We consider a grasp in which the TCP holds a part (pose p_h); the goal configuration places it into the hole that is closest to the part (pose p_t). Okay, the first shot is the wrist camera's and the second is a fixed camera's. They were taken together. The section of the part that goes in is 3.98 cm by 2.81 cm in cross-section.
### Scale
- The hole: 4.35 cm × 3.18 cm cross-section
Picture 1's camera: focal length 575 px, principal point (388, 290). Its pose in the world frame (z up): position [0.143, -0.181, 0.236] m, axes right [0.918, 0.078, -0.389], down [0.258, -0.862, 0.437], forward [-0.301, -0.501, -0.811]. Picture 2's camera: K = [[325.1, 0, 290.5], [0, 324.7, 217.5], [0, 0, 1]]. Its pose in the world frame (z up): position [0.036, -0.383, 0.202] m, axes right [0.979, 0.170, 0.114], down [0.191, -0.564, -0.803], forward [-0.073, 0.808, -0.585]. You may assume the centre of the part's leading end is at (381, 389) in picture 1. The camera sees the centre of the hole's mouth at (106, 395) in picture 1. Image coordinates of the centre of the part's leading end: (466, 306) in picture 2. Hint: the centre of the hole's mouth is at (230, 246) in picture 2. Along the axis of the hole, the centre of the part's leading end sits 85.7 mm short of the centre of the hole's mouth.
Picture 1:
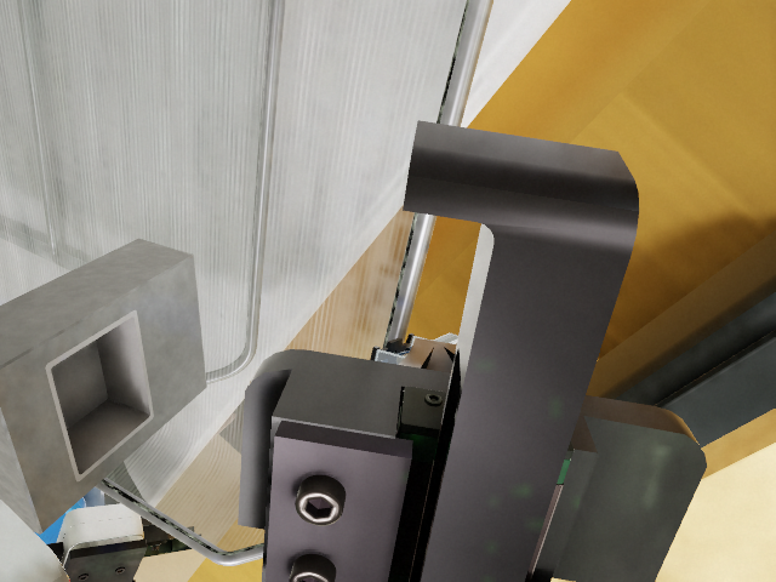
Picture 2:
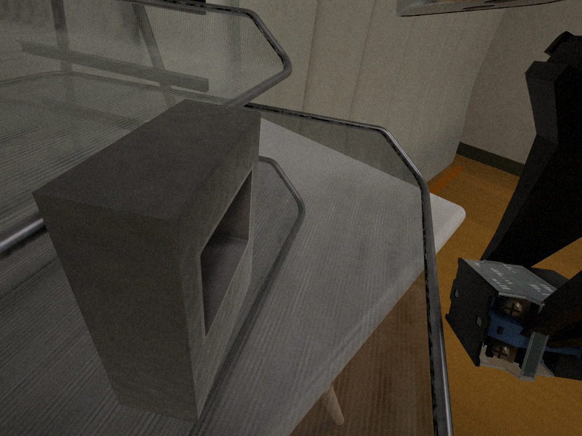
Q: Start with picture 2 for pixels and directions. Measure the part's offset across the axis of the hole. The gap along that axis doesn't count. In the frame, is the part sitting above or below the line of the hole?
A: Below
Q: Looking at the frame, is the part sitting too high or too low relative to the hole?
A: Too low
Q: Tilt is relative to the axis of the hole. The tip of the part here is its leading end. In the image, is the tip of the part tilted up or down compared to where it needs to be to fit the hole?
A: down
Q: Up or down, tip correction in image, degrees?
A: Up 4°
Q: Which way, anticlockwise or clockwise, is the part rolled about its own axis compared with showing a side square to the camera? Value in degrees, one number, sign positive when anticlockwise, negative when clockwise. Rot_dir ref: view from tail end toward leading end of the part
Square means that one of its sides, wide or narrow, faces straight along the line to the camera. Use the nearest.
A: 25
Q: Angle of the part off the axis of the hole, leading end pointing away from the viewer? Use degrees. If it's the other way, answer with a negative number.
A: 2
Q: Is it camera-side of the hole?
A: No.
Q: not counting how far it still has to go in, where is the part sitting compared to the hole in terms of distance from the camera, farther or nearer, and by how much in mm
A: farther, 30.0 mm
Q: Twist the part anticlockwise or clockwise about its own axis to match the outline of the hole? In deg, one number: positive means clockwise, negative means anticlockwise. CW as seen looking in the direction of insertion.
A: -21
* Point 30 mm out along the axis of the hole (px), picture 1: (181, 425)
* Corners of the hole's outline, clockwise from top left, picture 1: (50, 368), (134, 315), (150, 415), (79, 476)
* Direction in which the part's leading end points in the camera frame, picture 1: [-0.89, -0.28, 0.37]
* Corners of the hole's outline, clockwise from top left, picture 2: (252, 168), (248, 241), (205, 338), (200, 254)
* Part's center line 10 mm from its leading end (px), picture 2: (494, 310)
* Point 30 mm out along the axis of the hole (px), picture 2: (327, 266)
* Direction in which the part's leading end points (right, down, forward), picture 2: [-0.99, -0.12, 0.10]
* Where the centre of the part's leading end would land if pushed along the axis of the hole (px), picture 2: (245, 260)
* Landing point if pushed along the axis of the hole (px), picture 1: (152, 311)
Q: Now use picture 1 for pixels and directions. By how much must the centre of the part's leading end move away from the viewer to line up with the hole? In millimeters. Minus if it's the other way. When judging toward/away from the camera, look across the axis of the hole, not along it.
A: -2.4
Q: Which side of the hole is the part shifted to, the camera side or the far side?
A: The far side, 2.4 mm.
